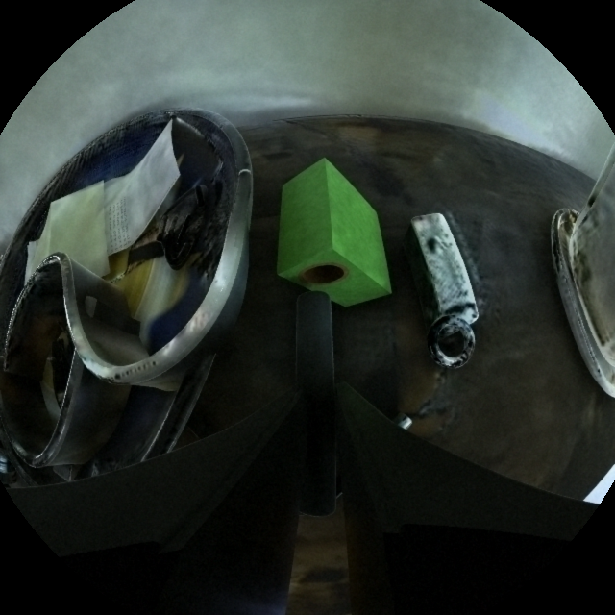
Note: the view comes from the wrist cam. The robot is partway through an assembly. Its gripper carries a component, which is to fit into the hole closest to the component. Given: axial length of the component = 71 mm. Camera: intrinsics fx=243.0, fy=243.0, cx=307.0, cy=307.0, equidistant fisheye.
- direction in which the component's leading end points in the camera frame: [-0.01, -0.94, 0.35]

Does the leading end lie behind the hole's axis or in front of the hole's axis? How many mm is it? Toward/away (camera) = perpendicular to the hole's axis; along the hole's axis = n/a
behind, 3.0 mm

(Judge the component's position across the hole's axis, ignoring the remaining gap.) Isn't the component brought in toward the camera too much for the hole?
No
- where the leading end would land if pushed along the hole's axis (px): x=313, y=279
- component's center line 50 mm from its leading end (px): x=315, y=451
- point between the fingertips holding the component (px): x=320, y=393
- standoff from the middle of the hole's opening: 5.8 mm
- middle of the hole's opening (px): x=323, y=275
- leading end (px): x=313, y=295
